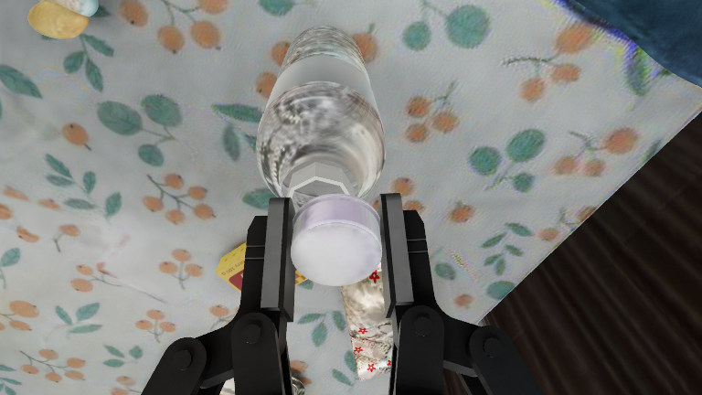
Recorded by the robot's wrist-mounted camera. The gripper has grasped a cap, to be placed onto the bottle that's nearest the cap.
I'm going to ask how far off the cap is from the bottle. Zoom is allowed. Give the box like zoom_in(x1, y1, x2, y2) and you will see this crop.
zoom_in(240, 110, 410, 280)
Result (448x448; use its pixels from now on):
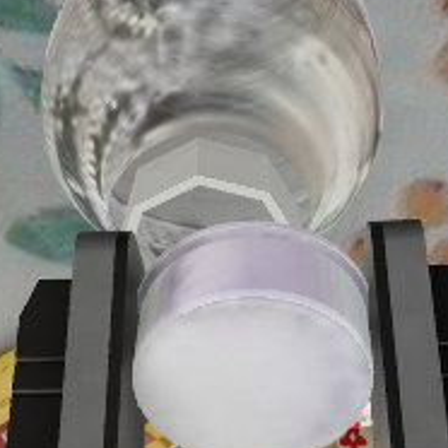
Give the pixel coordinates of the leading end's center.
[254, 314]
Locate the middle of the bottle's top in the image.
[209, 256]
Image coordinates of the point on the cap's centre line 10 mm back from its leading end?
[254, 366]
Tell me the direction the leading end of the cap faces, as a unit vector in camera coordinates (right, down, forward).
[-0.03, -0.60, 0.80]
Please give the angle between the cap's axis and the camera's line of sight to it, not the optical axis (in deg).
42
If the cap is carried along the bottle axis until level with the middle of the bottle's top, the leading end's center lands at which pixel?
[252, 277]
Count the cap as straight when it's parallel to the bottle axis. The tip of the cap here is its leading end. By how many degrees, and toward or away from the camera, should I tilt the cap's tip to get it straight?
5 degrees, away from the camera.
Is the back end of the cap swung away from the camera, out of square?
Yes
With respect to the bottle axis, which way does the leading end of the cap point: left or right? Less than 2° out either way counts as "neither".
neither
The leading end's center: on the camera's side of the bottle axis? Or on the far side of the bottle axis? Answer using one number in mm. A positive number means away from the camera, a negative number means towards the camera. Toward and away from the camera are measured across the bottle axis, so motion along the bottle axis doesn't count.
3.4
